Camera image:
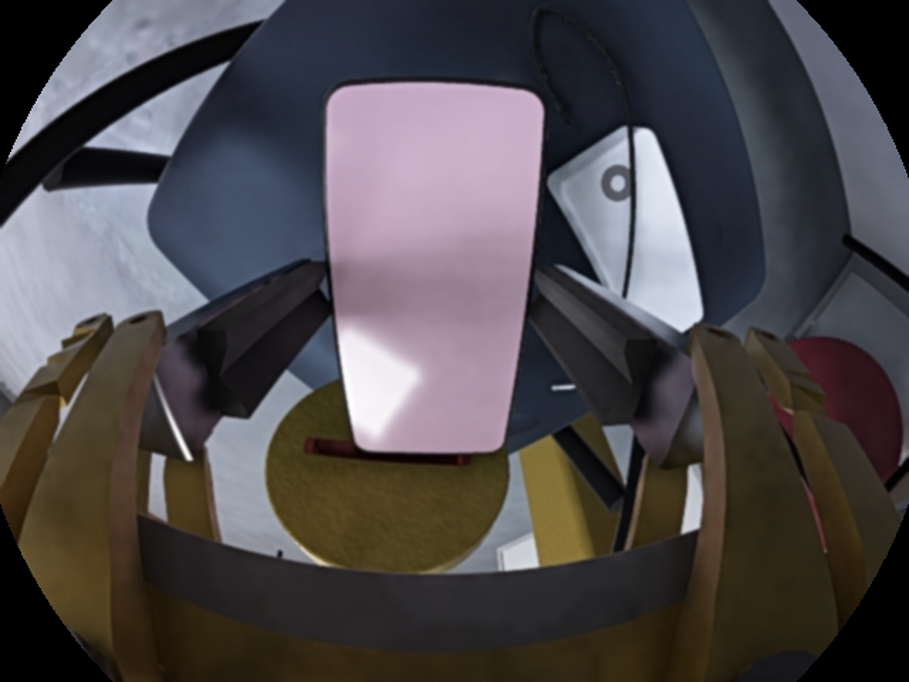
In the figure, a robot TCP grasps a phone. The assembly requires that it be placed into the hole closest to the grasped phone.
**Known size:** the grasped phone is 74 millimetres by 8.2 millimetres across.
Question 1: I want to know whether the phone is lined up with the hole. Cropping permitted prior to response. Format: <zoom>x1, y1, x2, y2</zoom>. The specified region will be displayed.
<zoom>180, 70, 730, 620</zoom>
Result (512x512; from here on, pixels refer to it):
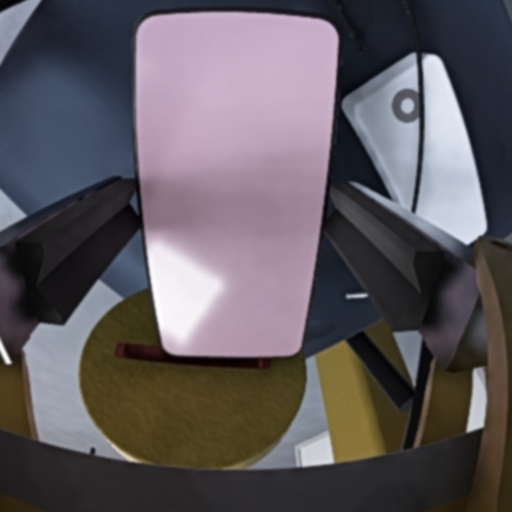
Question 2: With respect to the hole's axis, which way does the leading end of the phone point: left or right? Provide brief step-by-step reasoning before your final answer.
Leading end at [231, 354]
50 mm back along its center line: [231, 273]
If it were straight, that would be at [238, 284]
The difference has a component of 5.6 px left
At about 2.39 px/mm, that's 5.6 / 2.39 = 2.3 mm
Its rear end leans asin(2.3 / 50) = 3° that way, so its leading end points right
Final answer: right
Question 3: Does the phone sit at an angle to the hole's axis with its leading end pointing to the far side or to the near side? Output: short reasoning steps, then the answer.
Leading end at [231, 354]
50 mm back along its center line: [231, 273]
If it were straight, that would be at [238, 284]
The difference has a component of 12.0 px to the far side
At about 1.58 px/mm, that's 12.0 / 1.58 = 7.6 mm
Its rear end leans asin(7.6 / 50) = 9° that way, so its leading end points to the near side
Final answer: near side
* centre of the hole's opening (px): [190, 357]
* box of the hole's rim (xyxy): [122, 344, 261, 367]
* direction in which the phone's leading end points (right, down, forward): [-0.04, 0.88, 0.46]
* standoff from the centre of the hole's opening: 4.2 mm
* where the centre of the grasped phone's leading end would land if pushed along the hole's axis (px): [231, 359]
